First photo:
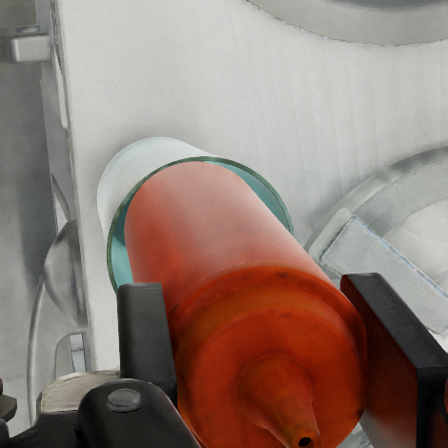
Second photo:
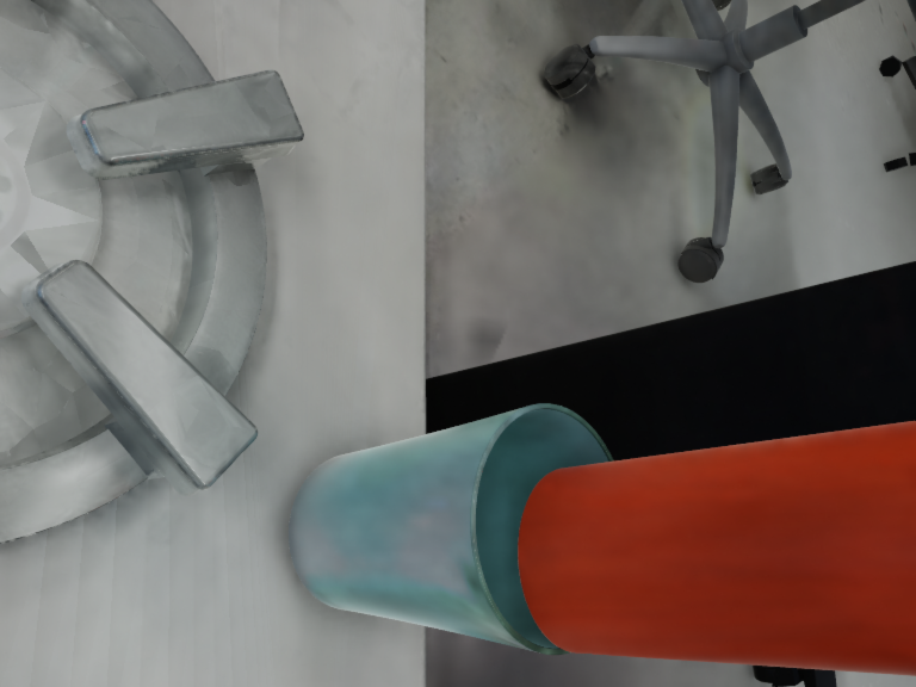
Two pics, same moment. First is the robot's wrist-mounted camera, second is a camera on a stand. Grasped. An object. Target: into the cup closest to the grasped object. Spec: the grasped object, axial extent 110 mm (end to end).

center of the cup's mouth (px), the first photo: x=202, y=251
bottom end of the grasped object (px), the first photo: x=193, y=228
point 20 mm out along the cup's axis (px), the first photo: x=220, y=274
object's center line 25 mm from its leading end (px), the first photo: x=208, y=259
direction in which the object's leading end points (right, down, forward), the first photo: [-0.03, -0.15, 0.99]
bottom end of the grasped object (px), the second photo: x=570, y=557
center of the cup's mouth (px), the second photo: x=558, y=524
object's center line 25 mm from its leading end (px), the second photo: x=691, y=553
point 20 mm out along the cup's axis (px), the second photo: x=647, y=521
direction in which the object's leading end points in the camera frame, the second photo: [-0.73, 0.21, 0.65]
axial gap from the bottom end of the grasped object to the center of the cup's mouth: 0.0012 m
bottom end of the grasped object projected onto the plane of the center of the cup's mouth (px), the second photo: x=566, y=557
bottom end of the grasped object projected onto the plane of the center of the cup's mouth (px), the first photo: x=192, y=227
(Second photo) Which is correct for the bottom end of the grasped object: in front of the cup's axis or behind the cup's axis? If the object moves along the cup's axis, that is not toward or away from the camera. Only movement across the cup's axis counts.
behind
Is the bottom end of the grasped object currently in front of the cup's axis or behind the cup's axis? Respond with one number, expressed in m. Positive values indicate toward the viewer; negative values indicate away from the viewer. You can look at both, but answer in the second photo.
-0.0018
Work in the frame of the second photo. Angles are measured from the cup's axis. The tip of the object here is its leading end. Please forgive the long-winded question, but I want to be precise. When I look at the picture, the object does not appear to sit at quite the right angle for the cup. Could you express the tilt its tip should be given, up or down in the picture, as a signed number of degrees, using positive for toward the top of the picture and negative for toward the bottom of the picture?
+2°
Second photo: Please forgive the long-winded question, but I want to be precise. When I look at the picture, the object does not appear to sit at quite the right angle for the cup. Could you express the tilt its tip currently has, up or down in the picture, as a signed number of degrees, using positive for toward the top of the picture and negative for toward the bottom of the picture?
-2°
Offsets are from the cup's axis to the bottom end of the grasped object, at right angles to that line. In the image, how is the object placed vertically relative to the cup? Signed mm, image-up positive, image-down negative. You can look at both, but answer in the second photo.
-6.3 mm
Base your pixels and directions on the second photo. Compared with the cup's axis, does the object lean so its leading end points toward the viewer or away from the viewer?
toward
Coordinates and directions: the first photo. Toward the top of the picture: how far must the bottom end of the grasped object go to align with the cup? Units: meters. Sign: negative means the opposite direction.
-0.0060
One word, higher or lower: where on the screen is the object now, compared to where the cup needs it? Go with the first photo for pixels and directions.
higher
